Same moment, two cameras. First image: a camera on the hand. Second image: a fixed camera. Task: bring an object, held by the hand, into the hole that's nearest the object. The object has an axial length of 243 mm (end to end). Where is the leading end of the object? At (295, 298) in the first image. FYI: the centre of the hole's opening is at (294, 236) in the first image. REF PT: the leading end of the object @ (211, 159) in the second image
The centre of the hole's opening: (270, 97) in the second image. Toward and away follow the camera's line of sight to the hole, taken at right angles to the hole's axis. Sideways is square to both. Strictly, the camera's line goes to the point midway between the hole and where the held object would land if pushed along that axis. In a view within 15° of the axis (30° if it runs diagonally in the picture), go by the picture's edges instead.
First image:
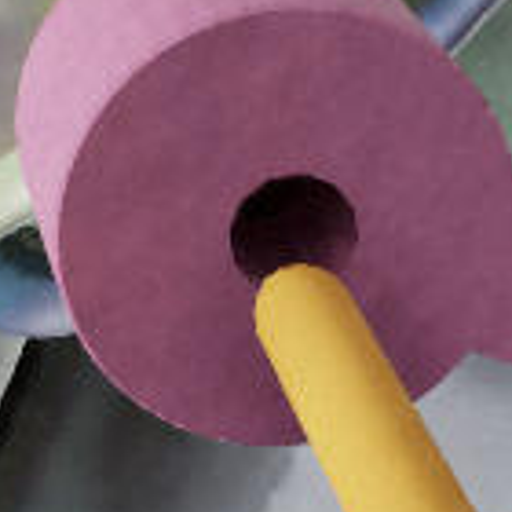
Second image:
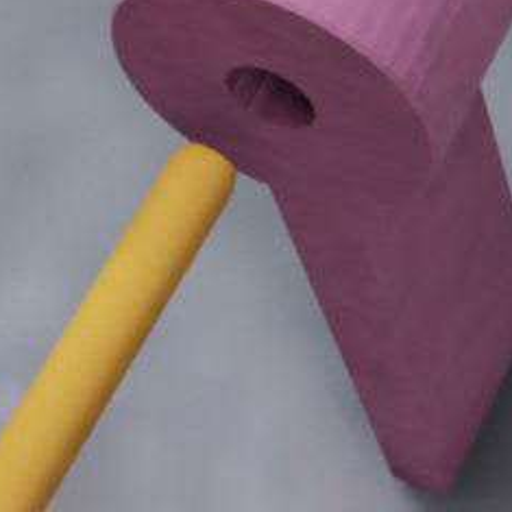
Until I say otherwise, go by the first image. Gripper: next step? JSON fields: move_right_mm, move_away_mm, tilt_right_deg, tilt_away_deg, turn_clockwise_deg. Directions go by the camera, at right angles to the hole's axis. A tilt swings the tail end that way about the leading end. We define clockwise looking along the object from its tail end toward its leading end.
{"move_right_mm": 2.0, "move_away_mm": -0.4, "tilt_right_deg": 0, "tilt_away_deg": -10, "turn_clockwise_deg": 0}
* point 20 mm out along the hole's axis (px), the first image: (357, 346)
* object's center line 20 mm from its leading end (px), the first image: (383, 463)
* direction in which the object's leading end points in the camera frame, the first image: [-0.38, -0.55, 0.74]
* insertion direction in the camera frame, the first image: [-0.32, -0.43, 0.85]
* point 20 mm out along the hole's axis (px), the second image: (174, 274)
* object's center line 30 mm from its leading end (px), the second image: (41, 442)
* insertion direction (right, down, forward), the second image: [0.42, -0.76, 0.49]
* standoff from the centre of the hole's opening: 8.4 mm
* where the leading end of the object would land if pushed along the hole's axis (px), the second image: (251, 86)
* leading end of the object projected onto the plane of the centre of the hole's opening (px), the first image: (271, 253)
